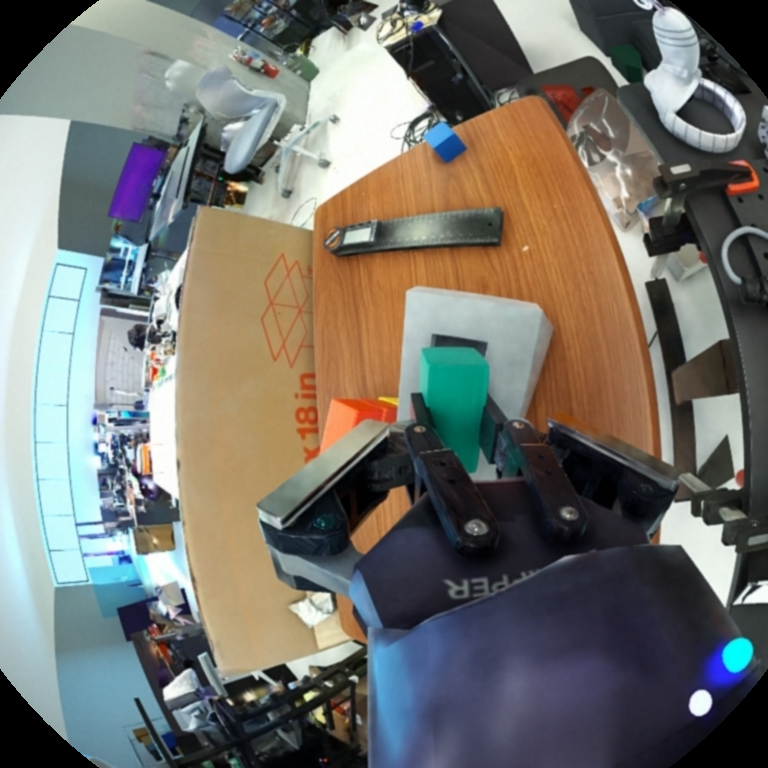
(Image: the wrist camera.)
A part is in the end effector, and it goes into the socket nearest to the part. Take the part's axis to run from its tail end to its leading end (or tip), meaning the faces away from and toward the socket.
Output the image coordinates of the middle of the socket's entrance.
(452, 389)
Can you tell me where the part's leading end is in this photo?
(444, 399)
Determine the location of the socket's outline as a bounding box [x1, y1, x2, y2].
[420, 333, 488, 440]
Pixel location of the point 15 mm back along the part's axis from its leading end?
(449, 411)
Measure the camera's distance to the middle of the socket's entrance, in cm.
19.2 cm
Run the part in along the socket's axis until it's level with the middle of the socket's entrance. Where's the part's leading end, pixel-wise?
(447, 390)
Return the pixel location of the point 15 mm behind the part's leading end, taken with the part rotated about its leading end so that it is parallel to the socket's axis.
(439, 411)
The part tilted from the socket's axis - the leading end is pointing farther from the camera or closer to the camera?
farther
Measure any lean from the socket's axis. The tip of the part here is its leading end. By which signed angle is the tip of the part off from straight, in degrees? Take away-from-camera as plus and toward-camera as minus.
+6°
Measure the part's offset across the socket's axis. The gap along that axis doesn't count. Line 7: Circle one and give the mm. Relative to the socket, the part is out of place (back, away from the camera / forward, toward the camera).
Back, away from the camera, 1.6 mm
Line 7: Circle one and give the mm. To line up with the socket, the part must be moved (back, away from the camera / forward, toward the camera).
Forward, toward the camera, 1.6 mm
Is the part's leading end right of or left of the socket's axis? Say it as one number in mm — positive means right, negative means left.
-2.6
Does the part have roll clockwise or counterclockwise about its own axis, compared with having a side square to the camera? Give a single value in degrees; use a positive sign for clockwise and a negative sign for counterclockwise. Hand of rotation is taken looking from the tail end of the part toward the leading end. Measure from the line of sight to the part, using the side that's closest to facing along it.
24
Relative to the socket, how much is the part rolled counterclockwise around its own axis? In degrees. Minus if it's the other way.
4
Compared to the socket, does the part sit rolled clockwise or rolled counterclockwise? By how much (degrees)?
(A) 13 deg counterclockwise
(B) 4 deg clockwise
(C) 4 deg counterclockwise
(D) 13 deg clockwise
C
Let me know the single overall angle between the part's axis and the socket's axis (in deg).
19
